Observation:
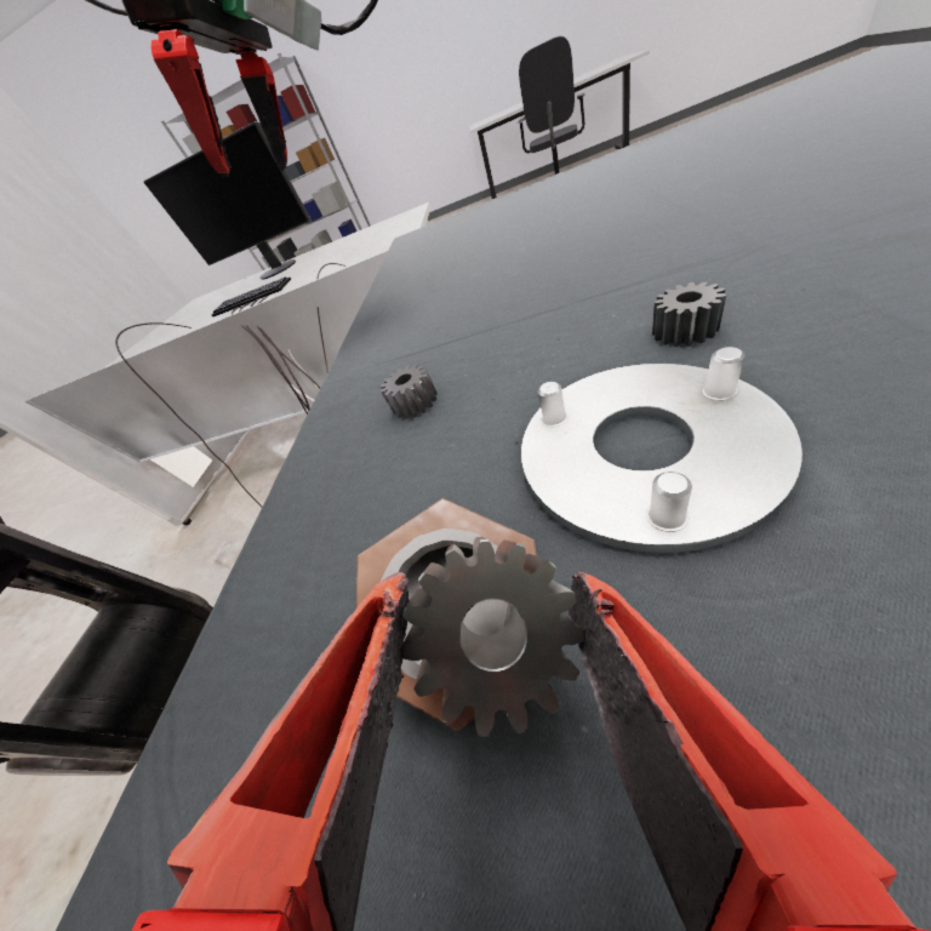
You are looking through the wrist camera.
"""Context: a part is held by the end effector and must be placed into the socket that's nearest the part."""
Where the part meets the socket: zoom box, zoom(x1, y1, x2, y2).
zoom(280, 460, 660, 840)
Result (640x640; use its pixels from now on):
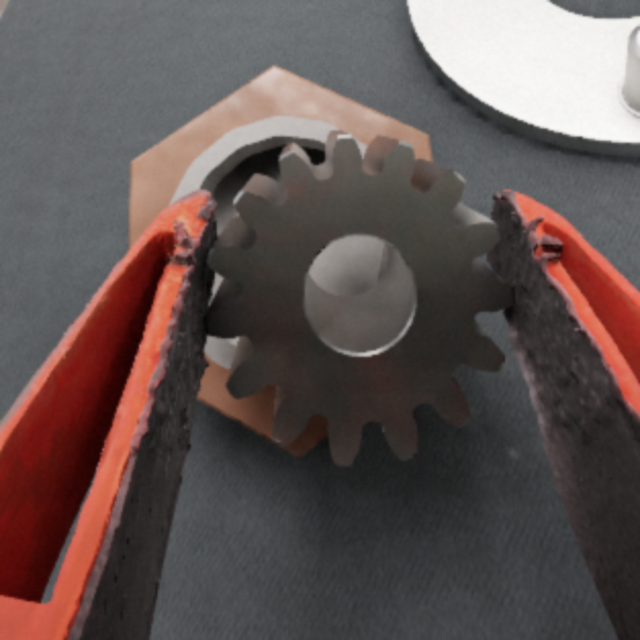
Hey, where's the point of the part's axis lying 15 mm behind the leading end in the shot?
(353, 273)
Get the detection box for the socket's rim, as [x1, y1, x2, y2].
[183, 135, 389, 357]
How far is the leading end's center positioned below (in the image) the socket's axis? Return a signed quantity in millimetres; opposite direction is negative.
1.6
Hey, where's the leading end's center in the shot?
(345, 251)
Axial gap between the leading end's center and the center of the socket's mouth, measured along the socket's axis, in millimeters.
Hard to tell when looking along the axis: about 11 to 26 mm. A side view would settle it.
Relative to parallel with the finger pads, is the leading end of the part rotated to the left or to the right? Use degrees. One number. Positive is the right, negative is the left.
-1
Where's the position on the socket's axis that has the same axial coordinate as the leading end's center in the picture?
(278, 241)
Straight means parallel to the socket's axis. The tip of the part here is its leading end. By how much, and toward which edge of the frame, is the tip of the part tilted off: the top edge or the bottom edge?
10° toward the top edge
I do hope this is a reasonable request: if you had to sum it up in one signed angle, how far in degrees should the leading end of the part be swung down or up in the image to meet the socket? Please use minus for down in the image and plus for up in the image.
-10°
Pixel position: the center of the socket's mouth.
(285, 240)
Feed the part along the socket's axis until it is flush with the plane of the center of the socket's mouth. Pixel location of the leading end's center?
(344, 248)
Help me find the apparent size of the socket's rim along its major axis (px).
222
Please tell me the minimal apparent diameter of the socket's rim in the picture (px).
205
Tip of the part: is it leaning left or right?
Left.
